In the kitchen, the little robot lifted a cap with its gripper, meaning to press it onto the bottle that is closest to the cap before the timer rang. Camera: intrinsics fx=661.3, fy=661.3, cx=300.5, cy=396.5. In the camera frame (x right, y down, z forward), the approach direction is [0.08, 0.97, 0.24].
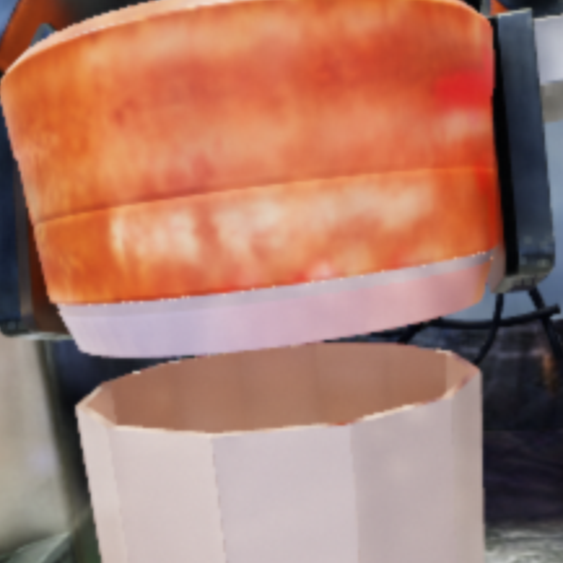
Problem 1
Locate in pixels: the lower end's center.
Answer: (281, 314)
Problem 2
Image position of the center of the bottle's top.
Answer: (279, 377)
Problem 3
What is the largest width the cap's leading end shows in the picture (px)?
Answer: 412 px
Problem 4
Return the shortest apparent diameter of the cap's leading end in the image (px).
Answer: 49 px
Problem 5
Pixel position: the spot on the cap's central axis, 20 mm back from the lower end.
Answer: (265, 190)
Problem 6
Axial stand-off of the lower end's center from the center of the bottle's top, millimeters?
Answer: 10.0 mm
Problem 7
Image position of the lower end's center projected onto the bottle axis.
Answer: (273, 317)
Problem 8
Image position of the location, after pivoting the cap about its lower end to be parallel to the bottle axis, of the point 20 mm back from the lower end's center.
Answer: (270, 190)
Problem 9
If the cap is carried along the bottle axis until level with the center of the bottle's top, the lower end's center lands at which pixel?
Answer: (286, 373)
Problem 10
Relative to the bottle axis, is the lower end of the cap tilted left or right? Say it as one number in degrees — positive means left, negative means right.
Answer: -2
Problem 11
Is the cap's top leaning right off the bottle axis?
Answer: no
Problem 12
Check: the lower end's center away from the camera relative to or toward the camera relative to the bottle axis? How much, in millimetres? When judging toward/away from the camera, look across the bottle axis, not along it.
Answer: away, 2.7 mm
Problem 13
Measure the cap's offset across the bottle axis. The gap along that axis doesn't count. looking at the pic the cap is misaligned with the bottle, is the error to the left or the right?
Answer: to the right
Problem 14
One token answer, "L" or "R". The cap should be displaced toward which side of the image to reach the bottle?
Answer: L
